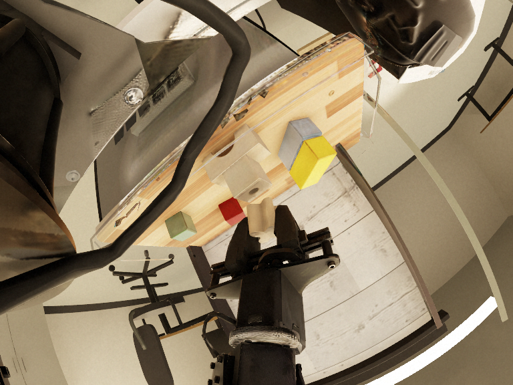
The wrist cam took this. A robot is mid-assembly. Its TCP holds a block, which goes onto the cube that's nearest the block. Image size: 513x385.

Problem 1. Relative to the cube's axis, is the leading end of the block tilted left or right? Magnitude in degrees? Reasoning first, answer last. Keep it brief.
Leading end at (263, 207)
20 mm back along its center line: (266, 226)
If it were straight, that would be at (274, 226)
The difference has a component of 6.8 px left
At about 1.18 px/mm, that's 6.8 / 1.18 = 5.8 mm
Its back end leans asin(5.8 / 20) = 17° that way, so its leading end points right
Final answer: right, 17°

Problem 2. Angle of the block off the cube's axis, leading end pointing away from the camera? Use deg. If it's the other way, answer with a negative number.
17

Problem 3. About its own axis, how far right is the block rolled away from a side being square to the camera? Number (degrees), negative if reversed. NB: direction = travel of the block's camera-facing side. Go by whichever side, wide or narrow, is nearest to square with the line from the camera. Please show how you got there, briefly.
Across its leading end, its midline runs from (251, 212) to (275, 202)
Square to the camera, that would run from (250, 209) to (276, 205)
So it's rolled about 21° left
Final answer: -21

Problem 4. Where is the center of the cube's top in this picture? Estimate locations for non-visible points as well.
(254, 191)

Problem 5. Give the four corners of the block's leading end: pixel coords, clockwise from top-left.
(244, 205), (269, 195), (280, 208), (257, 217)

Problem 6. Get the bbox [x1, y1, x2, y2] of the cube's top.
[233, 178, 273, 203]

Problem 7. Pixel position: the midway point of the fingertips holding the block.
(267, 219)

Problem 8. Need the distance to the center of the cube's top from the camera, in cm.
20.4 cm

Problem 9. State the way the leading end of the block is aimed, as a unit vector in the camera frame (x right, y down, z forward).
[-0.12, -0.78, 0.62]

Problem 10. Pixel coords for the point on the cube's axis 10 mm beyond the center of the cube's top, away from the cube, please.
(259, 200)

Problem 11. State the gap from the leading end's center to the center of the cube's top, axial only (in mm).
17.7 mm

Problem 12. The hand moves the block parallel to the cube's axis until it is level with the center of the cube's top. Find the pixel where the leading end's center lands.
(254, 191)
